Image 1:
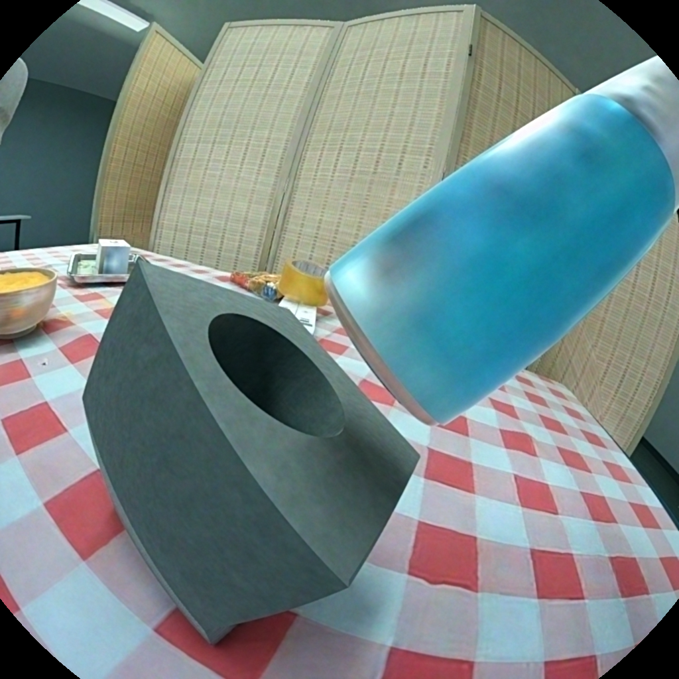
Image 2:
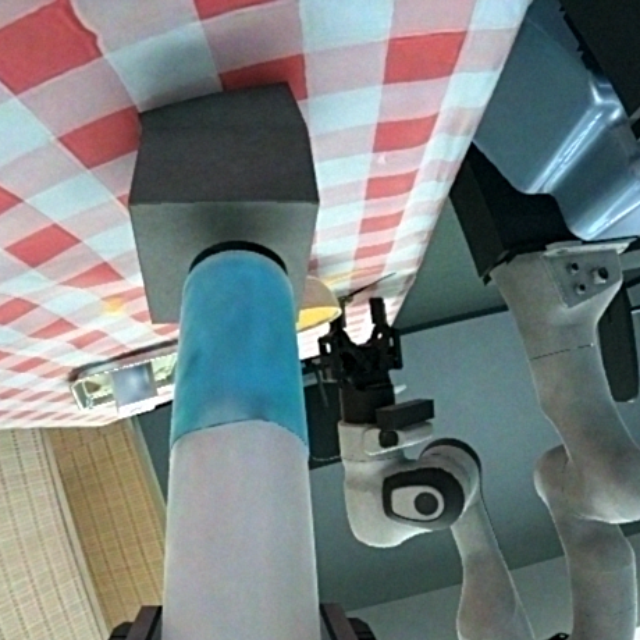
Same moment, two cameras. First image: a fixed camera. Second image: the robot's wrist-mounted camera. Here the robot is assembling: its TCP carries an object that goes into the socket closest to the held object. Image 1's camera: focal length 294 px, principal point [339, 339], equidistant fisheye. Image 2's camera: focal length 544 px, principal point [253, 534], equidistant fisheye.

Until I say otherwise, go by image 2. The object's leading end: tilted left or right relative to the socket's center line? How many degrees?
right, 0.2°
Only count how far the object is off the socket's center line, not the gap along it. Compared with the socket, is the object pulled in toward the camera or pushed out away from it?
Pulled in
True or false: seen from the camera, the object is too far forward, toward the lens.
True
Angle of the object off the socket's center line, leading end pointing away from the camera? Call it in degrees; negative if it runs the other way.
10.3
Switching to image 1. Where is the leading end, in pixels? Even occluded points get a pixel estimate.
[378, 351]
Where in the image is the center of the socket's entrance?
[282, 368]
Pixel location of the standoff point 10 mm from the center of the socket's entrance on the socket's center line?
[305, 342]
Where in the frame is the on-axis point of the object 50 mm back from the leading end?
[538, 229]
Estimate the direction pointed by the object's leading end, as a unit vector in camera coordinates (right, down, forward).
[-0.77, 0.58, 0.26]
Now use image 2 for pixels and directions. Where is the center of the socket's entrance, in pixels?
[237, 275]
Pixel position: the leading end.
[237, 289]
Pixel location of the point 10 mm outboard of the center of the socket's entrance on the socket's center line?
[237, 291]
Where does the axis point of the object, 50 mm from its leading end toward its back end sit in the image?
[238, 377]
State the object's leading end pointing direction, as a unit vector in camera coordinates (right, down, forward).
[-0.02, -0.91, 0.42]
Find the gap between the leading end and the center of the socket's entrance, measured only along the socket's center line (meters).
0.0223 m
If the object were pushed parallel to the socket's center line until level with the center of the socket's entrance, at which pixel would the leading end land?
[237, 252]
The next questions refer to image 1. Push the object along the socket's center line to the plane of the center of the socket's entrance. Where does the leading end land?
[318, 412]
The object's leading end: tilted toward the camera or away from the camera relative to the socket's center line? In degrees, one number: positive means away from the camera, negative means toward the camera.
3.1
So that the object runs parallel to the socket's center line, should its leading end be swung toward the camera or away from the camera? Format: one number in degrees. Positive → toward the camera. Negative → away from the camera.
3.1
